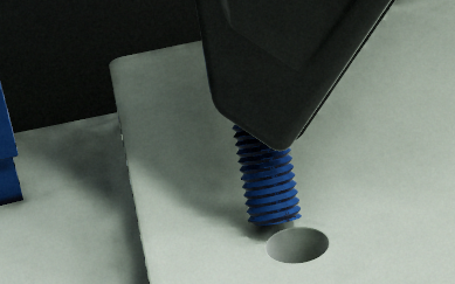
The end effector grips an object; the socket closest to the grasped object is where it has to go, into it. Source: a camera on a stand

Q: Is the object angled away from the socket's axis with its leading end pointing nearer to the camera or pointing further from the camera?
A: nearer
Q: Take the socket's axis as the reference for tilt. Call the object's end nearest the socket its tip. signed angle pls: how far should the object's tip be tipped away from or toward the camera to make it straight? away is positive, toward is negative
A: +24°
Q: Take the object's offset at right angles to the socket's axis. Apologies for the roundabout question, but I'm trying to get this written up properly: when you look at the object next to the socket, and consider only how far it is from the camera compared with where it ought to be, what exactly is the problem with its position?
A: It's too far from the camera
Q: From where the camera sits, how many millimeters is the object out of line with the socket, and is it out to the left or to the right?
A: 2.7 mm, to the left
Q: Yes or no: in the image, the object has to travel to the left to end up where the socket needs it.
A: No
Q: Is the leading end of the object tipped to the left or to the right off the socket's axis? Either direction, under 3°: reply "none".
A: none
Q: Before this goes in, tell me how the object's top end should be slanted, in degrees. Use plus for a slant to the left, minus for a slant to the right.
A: -2°
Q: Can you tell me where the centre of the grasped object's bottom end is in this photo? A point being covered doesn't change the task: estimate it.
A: (275, 219)
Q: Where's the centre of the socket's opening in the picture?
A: (296, 244)
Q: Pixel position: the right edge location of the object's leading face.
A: (302, 215)
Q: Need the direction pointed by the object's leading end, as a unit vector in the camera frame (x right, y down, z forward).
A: [0.18, 0.98, 0.09]
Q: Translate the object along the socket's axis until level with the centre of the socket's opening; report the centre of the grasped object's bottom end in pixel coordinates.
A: (276, 232)
